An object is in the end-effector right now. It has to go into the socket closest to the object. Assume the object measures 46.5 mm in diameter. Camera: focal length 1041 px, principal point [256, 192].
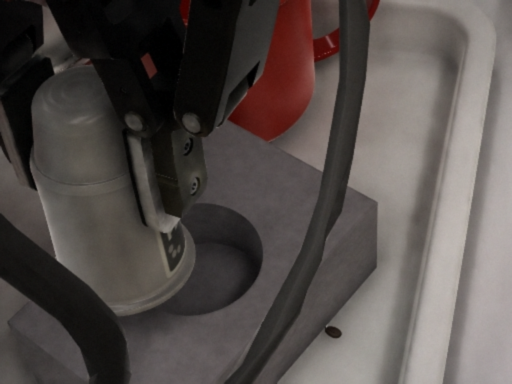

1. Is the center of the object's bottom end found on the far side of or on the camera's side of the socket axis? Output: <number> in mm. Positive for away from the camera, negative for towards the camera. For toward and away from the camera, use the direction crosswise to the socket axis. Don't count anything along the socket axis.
-10.2
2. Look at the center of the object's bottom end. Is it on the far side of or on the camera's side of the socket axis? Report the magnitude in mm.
Camera's side, 10.2 mm
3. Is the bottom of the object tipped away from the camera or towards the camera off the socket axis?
Towards
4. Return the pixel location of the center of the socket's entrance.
[194, 257]
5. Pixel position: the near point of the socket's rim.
[210, 312]
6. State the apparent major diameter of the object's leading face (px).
143 px
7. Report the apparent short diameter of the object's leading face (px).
99 px
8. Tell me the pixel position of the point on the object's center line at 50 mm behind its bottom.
[94, 146]
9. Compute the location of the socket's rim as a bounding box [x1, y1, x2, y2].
[126, 203, 262, 315]
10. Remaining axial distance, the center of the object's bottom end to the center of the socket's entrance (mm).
19.9 mm
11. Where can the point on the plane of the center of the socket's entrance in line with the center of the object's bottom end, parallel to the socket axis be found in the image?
[135, 297]
